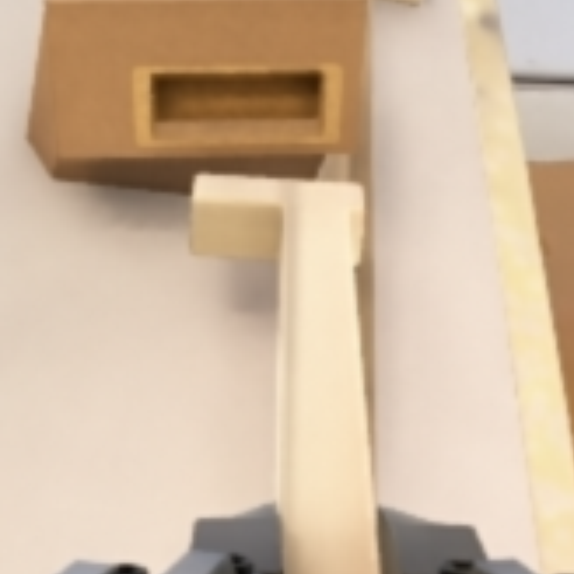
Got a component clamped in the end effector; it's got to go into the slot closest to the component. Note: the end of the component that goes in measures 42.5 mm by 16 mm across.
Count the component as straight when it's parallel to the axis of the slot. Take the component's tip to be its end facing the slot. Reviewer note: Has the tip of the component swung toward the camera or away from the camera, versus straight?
The tip has swung 4.3° away from the camera.

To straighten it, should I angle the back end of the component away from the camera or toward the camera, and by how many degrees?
Away from the camera, 4.3 degrees

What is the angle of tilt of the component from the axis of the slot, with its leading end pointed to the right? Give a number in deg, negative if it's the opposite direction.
4.2

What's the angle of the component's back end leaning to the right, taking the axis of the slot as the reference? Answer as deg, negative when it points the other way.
-4.2

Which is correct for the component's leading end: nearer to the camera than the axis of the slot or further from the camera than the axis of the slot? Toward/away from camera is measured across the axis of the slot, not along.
further

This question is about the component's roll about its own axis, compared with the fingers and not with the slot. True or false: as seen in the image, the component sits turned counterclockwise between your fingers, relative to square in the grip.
False

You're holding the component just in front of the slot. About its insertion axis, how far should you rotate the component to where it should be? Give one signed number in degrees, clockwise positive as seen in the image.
-2.8°

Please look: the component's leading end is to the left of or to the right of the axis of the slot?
right

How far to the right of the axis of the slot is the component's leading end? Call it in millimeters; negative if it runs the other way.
6
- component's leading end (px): [276, 206]
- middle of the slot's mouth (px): [238, 106]
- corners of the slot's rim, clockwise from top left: [149, 73], [326, 71], [323, 137], [151, 140]
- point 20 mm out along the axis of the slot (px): [242, 139]
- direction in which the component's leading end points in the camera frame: [0.01, -0.54, 0.84]
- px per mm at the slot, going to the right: 3.9
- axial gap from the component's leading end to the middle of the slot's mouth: 15 mm
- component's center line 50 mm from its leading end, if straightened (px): [292, 310]
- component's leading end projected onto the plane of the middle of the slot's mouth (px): [272, 180]
